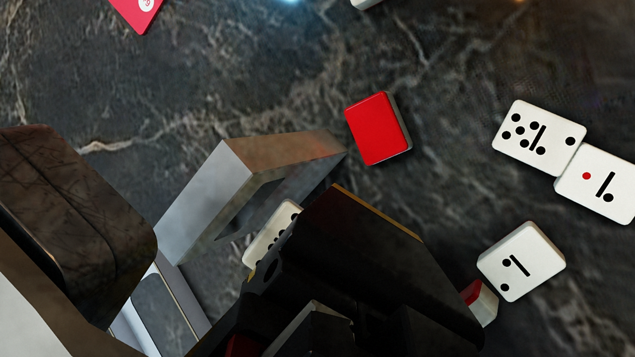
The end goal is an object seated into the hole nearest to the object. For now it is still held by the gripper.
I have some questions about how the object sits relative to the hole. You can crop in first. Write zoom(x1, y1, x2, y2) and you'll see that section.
zoom(160, 140, 320, 300)
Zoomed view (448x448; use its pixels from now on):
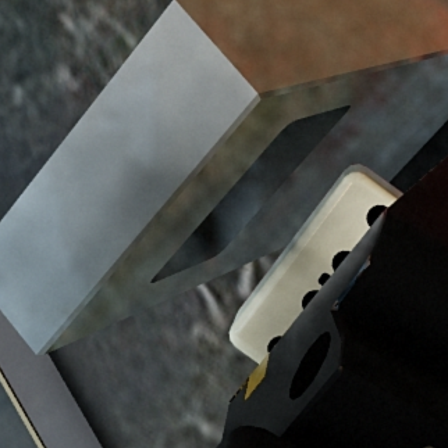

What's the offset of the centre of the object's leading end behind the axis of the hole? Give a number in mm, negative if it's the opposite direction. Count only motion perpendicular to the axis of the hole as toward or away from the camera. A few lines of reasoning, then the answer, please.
Leading end at (290,244), hole at (251,194)
Gap along the axis ≈ 9.0 mm
Pushed straight in, it lands at (248,196)
Its miss has a component of 0.1 px toward the viewer
Scale that way ≈ 1.7 px/mm
Offset = 0.1 / 1.7 = 0.1 mm
=> -0.1

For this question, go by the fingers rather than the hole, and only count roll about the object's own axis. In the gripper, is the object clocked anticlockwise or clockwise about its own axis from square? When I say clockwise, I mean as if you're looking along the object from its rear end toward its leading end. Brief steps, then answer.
Across its leading end, its midline runs from (227,327) to (353,161)
Square in the fingers, that would run from (235,313) to (347,171)
So it's rolled about 22° clockwise
=> clockwise

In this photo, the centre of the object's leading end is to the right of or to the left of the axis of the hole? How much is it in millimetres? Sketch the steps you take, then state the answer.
Leading end at (290,244), hole at (251,194)
Gap along the axis ≈ 9.0 mm
Pushed straight in, it lands at (248,196)
Its miss has a component of 3.5 px to the left
Scale that way ≈ 7.3 px/mm
Offset = 3.5 / 7.3 = 0.5 mm
=> 0.5 mm left

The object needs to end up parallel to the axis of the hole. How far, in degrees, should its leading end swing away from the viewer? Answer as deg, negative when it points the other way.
14

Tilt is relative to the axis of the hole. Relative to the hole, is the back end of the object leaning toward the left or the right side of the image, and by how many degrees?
Toward the right side, 13 degrees

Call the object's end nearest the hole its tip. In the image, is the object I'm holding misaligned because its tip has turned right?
No

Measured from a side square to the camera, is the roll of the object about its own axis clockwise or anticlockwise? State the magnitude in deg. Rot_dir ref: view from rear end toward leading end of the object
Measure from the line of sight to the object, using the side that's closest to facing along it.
9° anticlockwise

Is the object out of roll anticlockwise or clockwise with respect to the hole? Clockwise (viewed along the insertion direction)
clockwise
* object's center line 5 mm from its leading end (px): (319,266)
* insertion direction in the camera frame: [-0.66, -0.72, 0.19]
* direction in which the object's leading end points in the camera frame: [-0.80, -0.60, -0.08]
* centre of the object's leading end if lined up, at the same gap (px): (292,242)
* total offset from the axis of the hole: 0.5 mm
